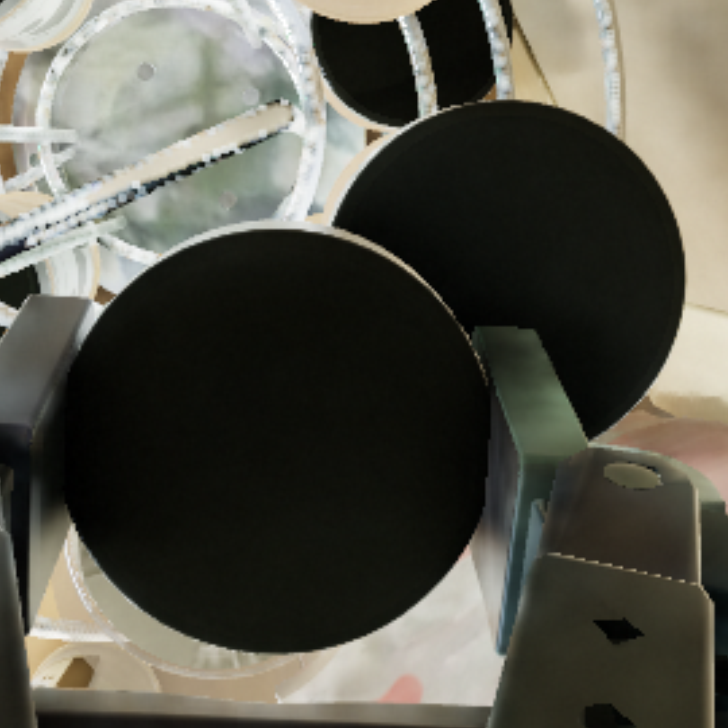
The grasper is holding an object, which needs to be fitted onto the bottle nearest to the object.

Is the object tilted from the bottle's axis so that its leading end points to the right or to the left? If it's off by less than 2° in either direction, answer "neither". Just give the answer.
neither

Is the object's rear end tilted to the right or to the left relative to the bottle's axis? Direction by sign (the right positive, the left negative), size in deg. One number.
1
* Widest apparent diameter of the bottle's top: 275 px
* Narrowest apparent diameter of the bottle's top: 260 px
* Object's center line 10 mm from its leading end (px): (278, 444)
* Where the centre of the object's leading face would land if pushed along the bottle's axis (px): (283, 378)
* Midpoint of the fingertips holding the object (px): (280, 384)

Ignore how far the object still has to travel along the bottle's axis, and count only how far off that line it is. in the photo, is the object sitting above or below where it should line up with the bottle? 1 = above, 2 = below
1

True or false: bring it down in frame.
True
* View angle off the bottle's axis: 18°
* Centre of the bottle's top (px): (215, 540)
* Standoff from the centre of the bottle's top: 27.1 mm
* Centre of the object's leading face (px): (278, 422)
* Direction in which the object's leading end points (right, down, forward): [-0.05, -0.16, 0.99]
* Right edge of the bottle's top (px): (352, 538)
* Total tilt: 1°
